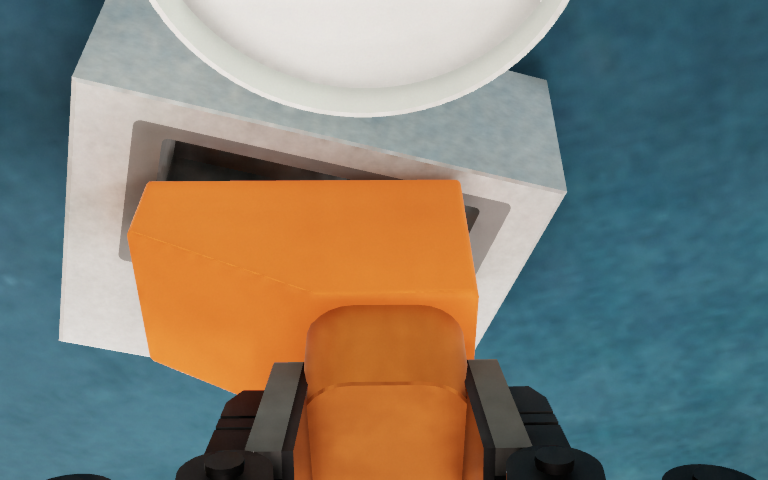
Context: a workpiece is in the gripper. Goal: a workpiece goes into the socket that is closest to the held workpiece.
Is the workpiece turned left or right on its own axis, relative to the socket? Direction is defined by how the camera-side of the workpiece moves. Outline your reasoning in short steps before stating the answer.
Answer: Across its leading end, its midline runs from (156, 245) to (457, 244)
Matched to the socket, that would run from (156, 211) to (449, 277)
So it's rolled about 16° left
Final answer: Left

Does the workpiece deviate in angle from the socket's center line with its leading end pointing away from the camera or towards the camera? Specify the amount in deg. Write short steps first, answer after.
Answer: Leading end at (307, 245)
30 mm back along its center line: (298, 337)
If it were straight, that would be at (295, 358)
The difference has a component of 19.2 px towards the camera
At about 3.28 px/mm, that's 19.2 / 3.28 = 5.9 mm
Its back end leans asin(5.9 / 30) = 11° that way, so its leading end points away from the camera
Final answer: Away, 11°

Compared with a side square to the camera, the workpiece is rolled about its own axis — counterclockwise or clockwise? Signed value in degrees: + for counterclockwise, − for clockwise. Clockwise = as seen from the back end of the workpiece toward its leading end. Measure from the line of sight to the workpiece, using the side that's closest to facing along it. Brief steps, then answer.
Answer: Across its leading end, its midline runs from (156, 245) to (457, 244)
Square to the camera, that would run from (155, 230) to (455, 259)
So it's rolled about 7° counterclockwise
Final answer: +7

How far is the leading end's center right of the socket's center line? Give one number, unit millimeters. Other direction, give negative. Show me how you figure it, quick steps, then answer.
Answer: Leading end at (307, 245), socket at (308, 232)
Gap along the axis ≈ 5.2 mm
Pushed straight in, it lands at (309, 227)
Its miss has a component of 0.1 px right
Scale that way ≈ 4.62 px/mm
Offset = 0.1 / 4.62 = 0.0 mm
Final answer: 0.0

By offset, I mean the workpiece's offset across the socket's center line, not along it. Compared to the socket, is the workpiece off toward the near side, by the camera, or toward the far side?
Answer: Toward the near side, 1.6 mm.

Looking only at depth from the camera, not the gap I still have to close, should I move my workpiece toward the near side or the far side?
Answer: Toward the far side.

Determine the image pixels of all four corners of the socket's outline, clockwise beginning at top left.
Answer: (162, 137), (481, 208), (429, 312), (145, 255)

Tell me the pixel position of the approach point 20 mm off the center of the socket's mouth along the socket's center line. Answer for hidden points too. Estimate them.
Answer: (301, 302)
